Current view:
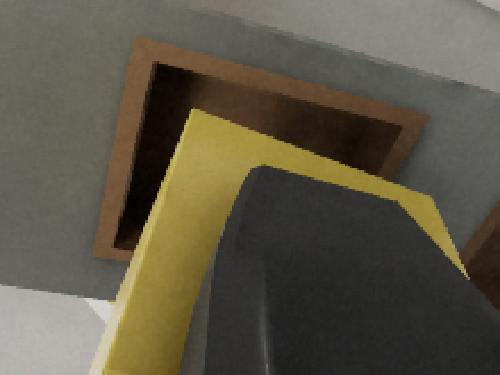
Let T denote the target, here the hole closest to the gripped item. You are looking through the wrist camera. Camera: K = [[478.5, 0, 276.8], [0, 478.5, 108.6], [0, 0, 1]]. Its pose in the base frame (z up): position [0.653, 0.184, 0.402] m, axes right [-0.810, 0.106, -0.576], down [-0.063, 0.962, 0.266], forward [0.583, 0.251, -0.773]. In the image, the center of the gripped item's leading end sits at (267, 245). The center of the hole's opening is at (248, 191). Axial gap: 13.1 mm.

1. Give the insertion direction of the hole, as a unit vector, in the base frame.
[0.57, -0.31, -0.76]
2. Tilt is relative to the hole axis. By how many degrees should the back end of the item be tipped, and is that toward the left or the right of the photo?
3°, toward the right.
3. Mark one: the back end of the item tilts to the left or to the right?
left
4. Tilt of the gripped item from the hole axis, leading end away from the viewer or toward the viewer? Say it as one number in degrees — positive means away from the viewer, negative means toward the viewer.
5
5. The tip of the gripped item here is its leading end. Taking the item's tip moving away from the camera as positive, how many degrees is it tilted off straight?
5°
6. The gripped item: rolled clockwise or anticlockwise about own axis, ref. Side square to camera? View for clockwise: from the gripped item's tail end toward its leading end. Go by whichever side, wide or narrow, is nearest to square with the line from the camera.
clockwise
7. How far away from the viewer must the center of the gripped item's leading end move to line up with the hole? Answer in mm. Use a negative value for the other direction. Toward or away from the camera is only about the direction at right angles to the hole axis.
-0.5
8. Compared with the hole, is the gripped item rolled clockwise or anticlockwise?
clockwise
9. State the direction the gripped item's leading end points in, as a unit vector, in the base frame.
[0.55, -0.22, -0.81]
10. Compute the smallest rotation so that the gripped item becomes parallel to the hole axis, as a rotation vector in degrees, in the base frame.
[-4, -3, -2]
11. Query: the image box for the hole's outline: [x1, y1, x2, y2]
[112, 61, 404, 283]
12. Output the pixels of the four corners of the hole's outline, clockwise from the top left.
(153, 61), (404, 126), (315, 283), (112, 247)
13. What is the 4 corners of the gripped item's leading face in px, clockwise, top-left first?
(192, 106), (432, 196), (322, 347), (120, 288)
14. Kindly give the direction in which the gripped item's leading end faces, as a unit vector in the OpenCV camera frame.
[0.00, -0.46, 0.89]
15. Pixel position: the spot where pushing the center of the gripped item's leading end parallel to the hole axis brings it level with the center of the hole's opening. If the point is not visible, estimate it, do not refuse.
(264, 192)
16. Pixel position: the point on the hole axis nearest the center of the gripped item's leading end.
(248, 244)
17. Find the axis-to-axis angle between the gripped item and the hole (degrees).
6 deg
